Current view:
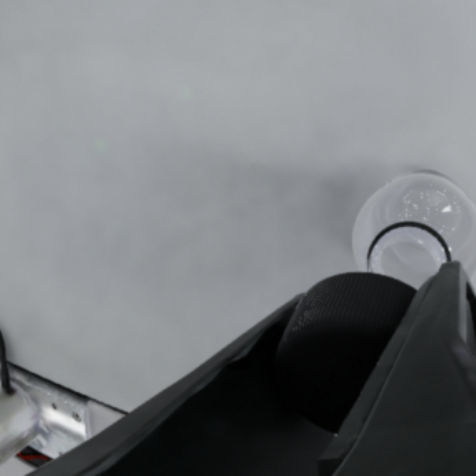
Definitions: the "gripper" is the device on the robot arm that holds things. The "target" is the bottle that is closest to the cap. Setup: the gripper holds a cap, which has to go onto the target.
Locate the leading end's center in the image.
[369, 337]
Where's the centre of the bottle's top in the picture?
[405, 273]
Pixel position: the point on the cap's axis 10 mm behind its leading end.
[359, 374]
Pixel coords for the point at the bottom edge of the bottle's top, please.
[405, 309]
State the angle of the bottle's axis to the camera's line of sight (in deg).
15
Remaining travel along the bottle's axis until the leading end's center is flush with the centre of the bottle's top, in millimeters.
74.1 mm
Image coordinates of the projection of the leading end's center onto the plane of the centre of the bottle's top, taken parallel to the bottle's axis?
[406, 254]
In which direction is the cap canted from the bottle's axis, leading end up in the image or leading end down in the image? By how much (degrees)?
19 degrees up
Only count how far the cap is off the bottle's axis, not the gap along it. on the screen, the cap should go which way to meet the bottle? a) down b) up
a
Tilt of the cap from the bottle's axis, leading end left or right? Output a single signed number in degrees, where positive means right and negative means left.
3
